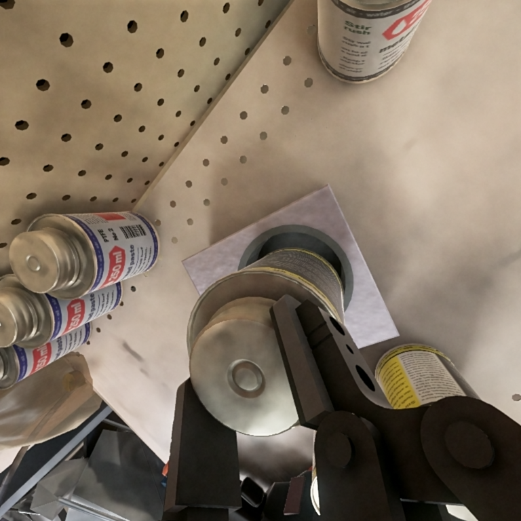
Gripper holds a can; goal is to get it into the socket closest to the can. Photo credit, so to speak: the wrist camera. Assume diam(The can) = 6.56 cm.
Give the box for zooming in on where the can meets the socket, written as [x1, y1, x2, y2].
[120, 130, 440, 450]
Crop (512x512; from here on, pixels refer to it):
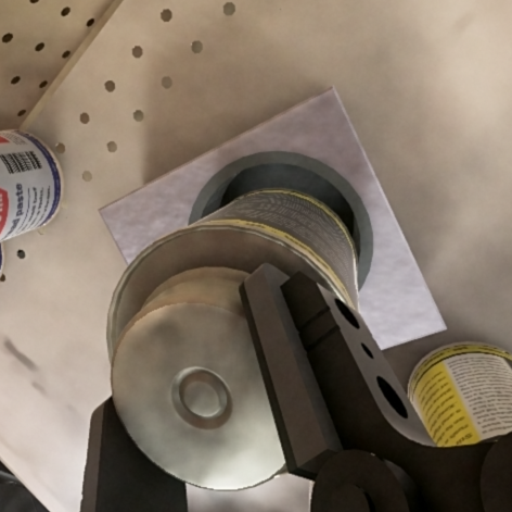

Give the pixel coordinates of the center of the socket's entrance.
(275, 244)

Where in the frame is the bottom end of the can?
(276, 264)

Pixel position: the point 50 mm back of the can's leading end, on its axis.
(251, 309)

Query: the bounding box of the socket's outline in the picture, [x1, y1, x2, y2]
[198, 163, 360, 319]

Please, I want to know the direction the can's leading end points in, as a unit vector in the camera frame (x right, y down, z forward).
[0.28, -0.15, 0.95]

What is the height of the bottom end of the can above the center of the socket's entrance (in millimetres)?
8.3 mm

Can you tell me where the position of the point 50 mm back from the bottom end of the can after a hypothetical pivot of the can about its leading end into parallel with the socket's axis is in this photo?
(259, 318)

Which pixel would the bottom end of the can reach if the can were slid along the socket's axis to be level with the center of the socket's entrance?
(278, 258)

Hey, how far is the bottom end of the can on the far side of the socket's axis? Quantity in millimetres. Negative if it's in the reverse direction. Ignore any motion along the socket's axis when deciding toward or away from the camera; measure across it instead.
5.5

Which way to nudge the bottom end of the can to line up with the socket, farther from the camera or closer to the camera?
Closer

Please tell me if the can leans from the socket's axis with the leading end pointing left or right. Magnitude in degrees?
Right, 4 degrees

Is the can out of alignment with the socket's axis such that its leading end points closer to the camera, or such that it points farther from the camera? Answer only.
Farther

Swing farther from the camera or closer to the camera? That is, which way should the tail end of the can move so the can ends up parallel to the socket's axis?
Farther
